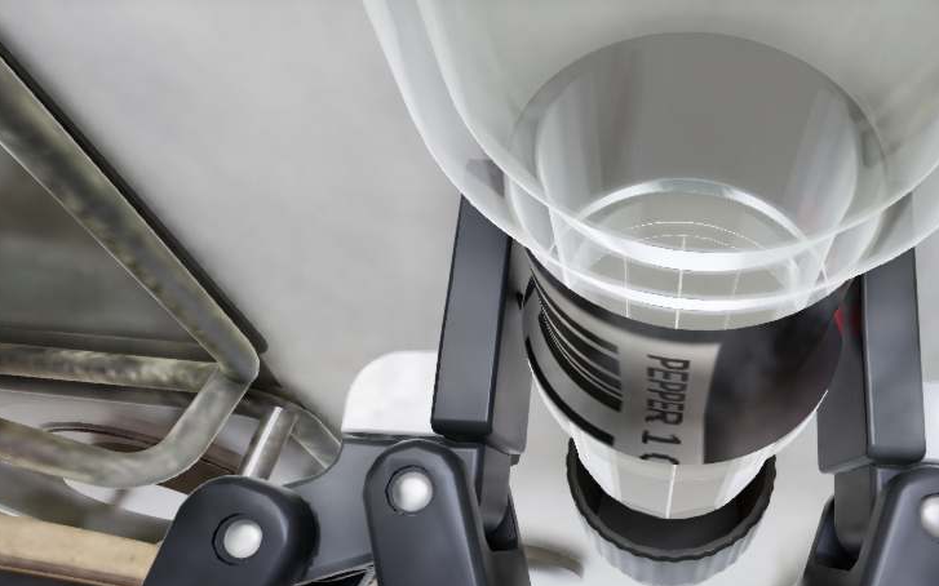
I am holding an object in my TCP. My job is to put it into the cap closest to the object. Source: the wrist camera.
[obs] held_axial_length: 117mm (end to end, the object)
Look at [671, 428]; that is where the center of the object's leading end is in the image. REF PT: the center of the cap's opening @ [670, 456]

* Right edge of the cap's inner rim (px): [767, 460]
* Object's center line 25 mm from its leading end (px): [677, 370]
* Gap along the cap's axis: 7.4 mm
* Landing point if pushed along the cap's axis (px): [670, 444]
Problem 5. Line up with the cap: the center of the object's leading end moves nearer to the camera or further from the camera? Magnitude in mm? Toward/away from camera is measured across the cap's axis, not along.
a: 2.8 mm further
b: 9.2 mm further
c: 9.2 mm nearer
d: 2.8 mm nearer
d
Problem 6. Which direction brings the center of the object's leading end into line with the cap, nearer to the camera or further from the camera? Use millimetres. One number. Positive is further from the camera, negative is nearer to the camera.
-2.8
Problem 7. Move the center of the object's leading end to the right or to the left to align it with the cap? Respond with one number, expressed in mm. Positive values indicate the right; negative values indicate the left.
0.1
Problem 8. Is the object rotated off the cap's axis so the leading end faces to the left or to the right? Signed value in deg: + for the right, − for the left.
-1
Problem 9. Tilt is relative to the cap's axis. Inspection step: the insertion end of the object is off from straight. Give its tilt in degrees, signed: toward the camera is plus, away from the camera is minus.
-6°
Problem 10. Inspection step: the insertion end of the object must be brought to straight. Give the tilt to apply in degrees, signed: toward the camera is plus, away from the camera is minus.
6°
